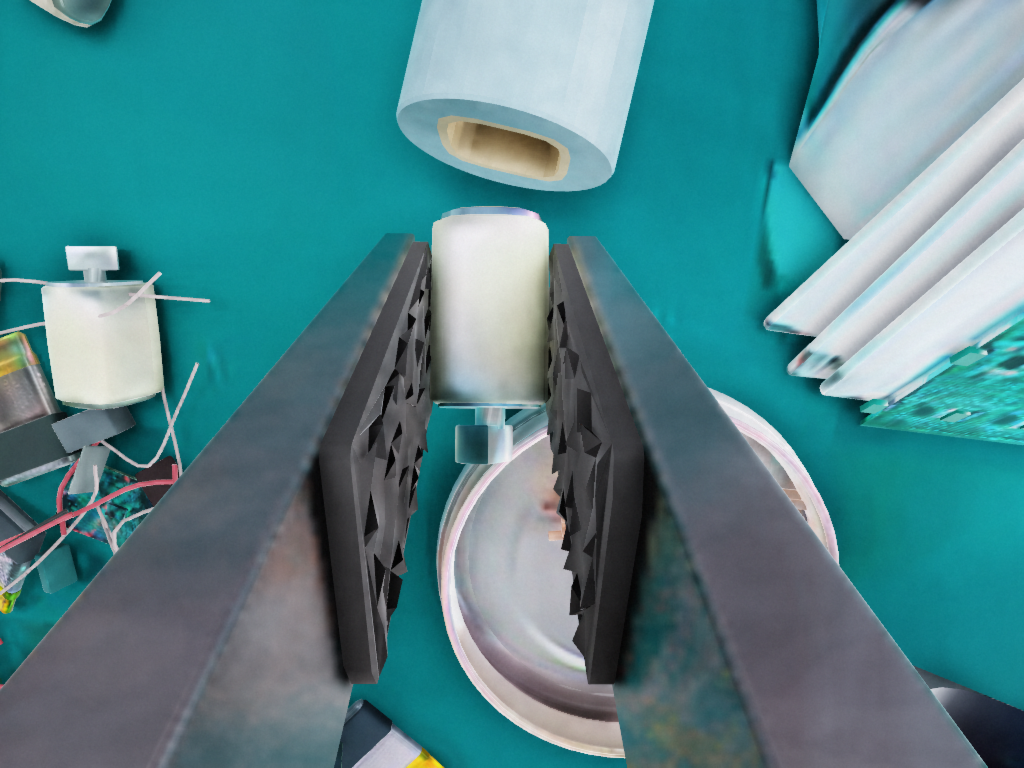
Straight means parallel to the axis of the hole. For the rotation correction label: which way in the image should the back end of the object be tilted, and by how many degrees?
Left, 12°
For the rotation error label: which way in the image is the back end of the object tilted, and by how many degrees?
Right, 12°
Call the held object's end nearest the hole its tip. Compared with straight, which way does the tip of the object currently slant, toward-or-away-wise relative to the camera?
Away from the camera
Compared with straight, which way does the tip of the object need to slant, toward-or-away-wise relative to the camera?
Toward the camera
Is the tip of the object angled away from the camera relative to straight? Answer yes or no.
yes
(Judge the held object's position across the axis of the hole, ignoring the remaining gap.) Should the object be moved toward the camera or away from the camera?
away from the camera
